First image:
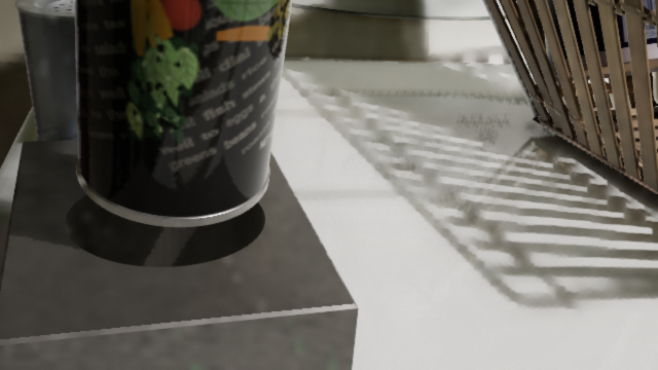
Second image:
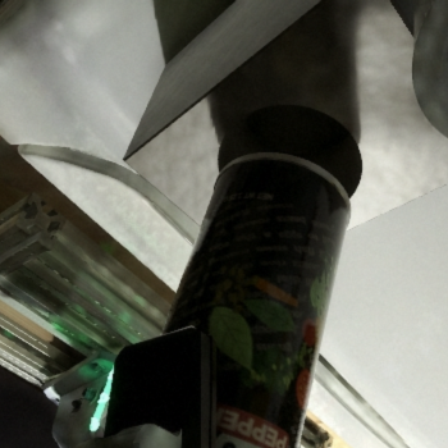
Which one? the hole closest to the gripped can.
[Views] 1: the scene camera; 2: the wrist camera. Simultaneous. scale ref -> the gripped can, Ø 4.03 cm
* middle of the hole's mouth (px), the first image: [167, 216]
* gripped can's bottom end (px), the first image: [175, 170]
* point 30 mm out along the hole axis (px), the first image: [165, 87]
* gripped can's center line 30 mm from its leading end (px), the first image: [182, 41]
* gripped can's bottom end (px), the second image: [281, 202]
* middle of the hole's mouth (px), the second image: [288, 169]
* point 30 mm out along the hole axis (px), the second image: [276, 241]
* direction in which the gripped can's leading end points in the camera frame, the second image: [0.27, -0.85, 0.45]
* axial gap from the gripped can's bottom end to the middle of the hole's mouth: 12.0 mm
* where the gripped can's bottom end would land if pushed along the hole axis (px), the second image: [286, 175]
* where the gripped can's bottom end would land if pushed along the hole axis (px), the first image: [175, 220]
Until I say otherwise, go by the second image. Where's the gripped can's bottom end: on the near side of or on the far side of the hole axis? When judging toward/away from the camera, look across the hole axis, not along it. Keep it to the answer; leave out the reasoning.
far side
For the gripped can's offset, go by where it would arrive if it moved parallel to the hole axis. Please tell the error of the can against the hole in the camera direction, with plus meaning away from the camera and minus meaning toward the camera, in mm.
+2.5 mm
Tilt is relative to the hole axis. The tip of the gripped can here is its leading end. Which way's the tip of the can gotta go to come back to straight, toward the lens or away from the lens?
Away
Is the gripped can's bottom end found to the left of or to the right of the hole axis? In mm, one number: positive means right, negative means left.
-0.3
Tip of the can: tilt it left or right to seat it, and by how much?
Left by 5°
